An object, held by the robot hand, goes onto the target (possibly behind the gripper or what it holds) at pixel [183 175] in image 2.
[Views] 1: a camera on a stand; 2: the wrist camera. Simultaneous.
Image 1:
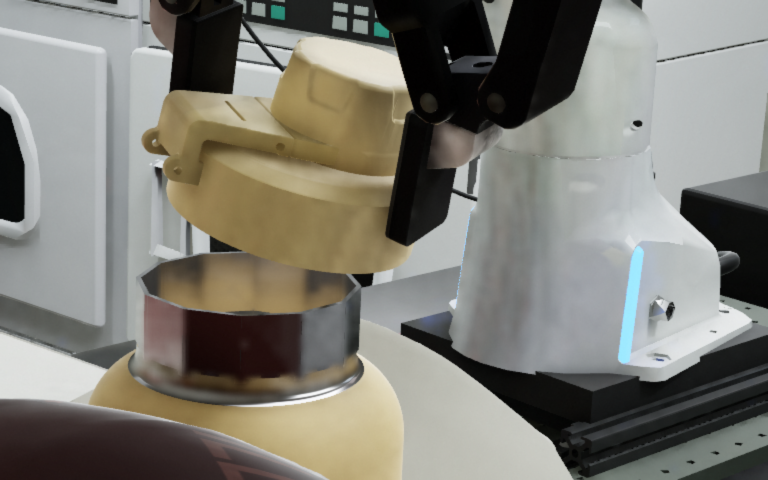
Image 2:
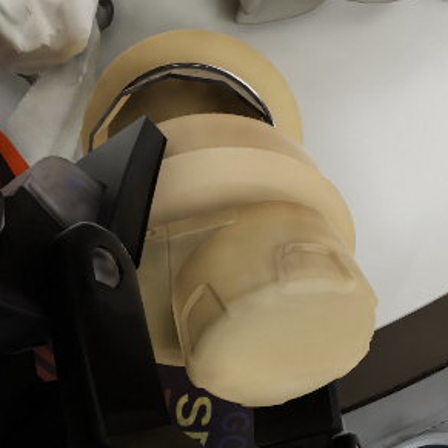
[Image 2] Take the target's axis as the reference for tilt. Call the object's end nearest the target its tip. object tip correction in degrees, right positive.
11
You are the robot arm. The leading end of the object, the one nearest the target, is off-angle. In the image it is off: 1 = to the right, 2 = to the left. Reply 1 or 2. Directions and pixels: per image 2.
2
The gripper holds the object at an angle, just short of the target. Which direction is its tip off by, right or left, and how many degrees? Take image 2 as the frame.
Left, 11 degrees
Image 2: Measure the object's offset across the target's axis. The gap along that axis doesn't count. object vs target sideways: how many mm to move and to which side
9.1 mm, left
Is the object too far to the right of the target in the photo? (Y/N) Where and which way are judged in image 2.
Y
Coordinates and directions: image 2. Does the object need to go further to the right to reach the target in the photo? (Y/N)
N
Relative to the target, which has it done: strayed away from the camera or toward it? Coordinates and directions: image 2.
away
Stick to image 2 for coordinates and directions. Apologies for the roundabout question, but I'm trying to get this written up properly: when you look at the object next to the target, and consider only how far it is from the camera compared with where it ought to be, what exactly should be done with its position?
Move it closer to the camera
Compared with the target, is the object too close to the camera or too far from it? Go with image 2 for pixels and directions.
Too far
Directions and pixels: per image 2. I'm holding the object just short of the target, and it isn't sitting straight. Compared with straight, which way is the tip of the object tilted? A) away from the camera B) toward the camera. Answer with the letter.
B
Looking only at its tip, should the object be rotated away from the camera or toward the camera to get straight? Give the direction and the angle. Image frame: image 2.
Away from the camera, 9°
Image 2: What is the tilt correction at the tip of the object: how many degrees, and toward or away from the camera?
9° away from the camera
